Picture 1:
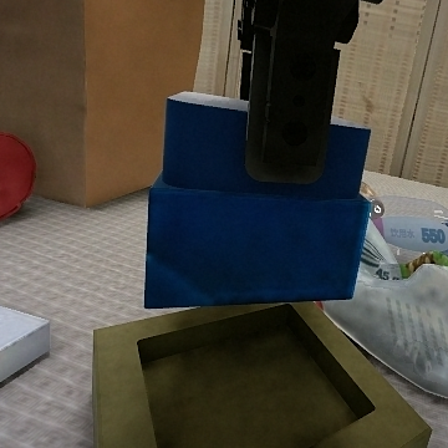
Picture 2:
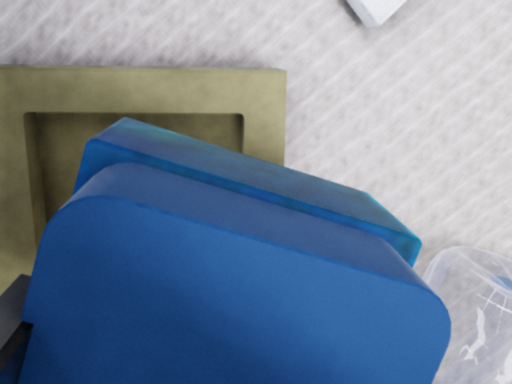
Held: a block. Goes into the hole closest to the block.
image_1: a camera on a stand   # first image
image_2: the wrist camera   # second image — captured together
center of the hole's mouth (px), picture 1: [252, 373]
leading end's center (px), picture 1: [251, 255]
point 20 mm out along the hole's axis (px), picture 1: [259, 326]
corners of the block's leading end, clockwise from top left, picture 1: [172, 221], [310, 225], [354, 299], [142, 309]
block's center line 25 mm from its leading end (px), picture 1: [258, 195]
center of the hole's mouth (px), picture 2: [139, 217]
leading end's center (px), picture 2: [212, 274]
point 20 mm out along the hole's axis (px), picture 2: [129, 238]
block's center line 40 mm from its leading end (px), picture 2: [211, 359]
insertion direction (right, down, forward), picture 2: [-0.07, -0.26, 0.96]
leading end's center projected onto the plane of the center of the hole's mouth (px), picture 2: [213, 230]
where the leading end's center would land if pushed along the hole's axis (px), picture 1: [241, 330]
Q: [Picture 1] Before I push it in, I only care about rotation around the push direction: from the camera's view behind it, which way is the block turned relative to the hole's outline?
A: Clockwise
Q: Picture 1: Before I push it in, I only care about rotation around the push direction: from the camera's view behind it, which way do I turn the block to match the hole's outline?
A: Counterclockwise
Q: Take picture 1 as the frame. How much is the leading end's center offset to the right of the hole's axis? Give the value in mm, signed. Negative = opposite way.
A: -6.6
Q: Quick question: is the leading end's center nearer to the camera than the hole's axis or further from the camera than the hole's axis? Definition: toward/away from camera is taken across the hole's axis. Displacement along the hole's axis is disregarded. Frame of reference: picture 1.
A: further
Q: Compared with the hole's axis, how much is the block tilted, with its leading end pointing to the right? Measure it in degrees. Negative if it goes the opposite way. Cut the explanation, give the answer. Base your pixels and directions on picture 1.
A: +1
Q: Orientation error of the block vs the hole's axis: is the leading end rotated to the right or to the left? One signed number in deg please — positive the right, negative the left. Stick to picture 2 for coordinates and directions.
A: 0
